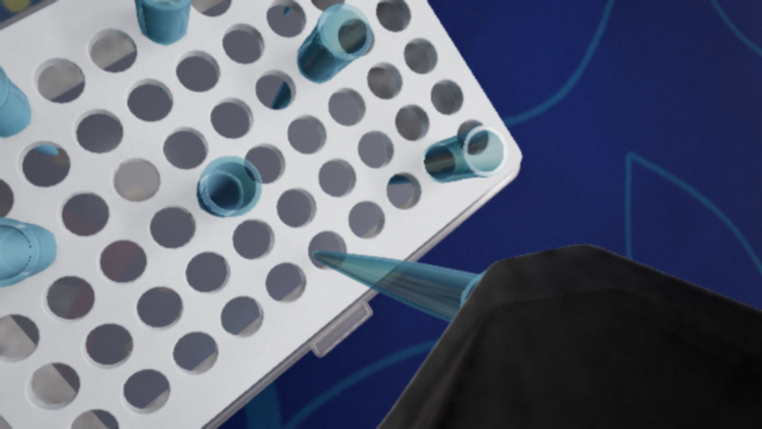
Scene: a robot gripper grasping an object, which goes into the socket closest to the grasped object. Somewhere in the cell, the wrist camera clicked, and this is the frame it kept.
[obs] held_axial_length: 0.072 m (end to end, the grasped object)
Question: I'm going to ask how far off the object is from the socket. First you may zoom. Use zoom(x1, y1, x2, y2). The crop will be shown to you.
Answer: zoom(260, 160, 390, 290)
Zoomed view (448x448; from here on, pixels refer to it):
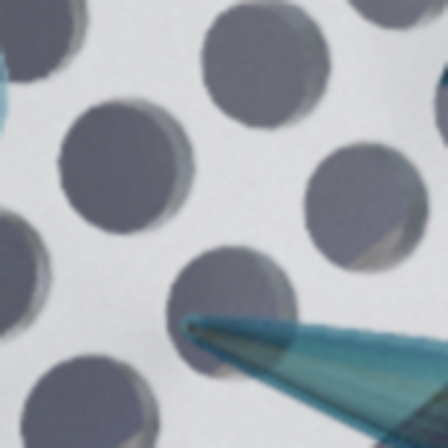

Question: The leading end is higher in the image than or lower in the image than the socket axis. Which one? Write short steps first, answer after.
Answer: Leading end at (191, 327), socket at (231, 313)
Gap along the axis ≈ 0.2 mm
Pushed straight in, it lands at (190, 326)
Its miss has a component of 13.0 px toward the bottom of the picture
Scale that way ≈ 17.26 px/mm
Offset = 13.0 / 17.26 = 0.8 mm
Answer: lower

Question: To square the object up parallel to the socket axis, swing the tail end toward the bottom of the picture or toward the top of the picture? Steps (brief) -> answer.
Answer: Leading end at (191, 327)
20 mm back along its center line: (355, 376)
If it were straight, that would be at (293, 335)
The difference has a component of 42.8 px toward the bottom of the picture
At about 20.51 px/mm, that's 42.8 / 20.51 = 2.1 mm
Its tail end leans asin(2.1 / 20) = 6° that way, so its leading end points toward the top of the picture
Answer: up

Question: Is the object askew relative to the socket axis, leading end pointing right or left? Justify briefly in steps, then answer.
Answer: Leading end at (191, 327)
20 mm back along its center line: (355, 376)
If it were straight, that would be at (293, 335)
The difference has a component of 64.4 px right
At about 19.28 px/mm, that's 64.4 / 19.28 = 3.3 mm
Its tail end leans asin(3.3 / 20) = 9° that way, so its leading end points left
Answer: left

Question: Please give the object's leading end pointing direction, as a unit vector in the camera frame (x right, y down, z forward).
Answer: [-0.50, -0.06, 0.86]

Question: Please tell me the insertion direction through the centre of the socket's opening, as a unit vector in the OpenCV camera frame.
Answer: [-0.35, 0.04, 0.93]
